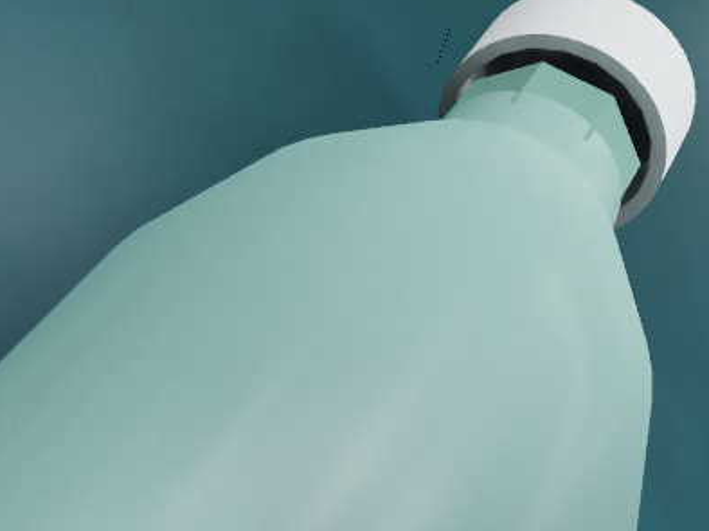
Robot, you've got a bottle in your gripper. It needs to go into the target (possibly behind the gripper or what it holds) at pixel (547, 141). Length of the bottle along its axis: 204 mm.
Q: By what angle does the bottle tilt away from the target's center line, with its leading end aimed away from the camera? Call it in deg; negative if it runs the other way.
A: +1

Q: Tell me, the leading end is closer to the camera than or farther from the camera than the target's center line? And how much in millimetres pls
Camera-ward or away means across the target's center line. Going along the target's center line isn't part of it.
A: closer, 0.5 mm

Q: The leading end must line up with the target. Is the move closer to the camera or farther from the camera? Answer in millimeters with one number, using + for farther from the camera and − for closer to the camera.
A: +0.5

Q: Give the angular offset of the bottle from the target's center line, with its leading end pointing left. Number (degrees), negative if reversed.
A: -1
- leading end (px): [541, 150]
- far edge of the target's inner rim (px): [503, 209]
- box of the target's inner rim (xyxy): [453, 48, 650, 226]
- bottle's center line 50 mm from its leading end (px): [385, 378]
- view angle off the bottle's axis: 34 deg
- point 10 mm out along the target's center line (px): [522, 180]
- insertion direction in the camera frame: [0.50, -0.59, 0.64]
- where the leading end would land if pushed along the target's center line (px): [549, 138]
